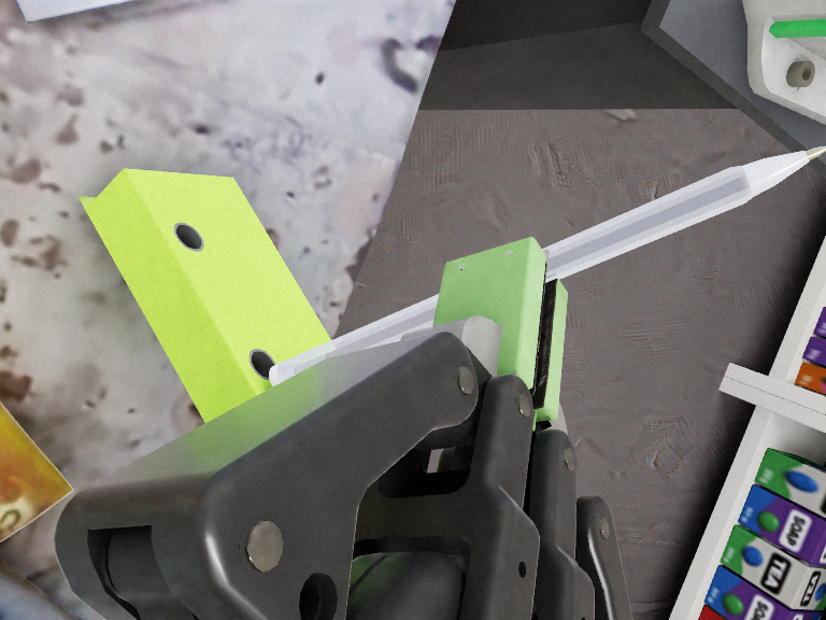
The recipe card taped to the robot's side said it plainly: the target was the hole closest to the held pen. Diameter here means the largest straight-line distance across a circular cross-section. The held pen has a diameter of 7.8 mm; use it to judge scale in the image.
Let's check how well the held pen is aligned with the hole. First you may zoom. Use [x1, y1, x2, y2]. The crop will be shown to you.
[230, 310, 390, 470]
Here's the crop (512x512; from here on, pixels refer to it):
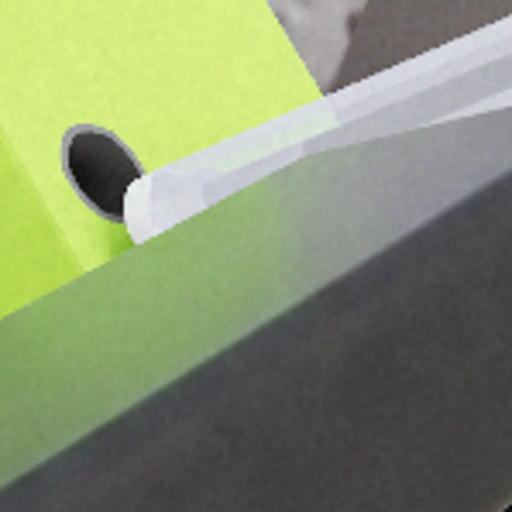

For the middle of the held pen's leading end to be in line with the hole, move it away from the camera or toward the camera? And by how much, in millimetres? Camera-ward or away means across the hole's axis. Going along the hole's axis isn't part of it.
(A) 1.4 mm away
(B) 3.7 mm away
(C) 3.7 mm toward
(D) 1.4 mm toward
B

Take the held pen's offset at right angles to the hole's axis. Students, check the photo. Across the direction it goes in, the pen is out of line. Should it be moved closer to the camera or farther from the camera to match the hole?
Farther

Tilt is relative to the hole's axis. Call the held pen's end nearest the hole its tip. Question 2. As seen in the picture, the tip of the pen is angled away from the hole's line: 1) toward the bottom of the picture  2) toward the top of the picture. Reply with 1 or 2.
2

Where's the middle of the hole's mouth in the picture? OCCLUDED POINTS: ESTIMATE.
[106, 173]

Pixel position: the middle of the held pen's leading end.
[149, 222]

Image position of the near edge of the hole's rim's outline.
[81, 191]

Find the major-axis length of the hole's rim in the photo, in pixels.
100 px

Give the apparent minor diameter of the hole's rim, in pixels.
59 px

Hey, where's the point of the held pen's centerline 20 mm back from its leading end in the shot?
[332, 145]

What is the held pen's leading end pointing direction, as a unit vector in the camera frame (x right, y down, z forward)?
[-0.84, 0.36, 0.42]

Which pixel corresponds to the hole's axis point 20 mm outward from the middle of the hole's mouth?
[261, 56]

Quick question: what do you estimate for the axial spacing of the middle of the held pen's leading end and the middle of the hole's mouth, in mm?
3.2 mm

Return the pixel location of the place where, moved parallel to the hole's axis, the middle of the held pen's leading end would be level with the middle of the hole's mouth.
[124, 240]
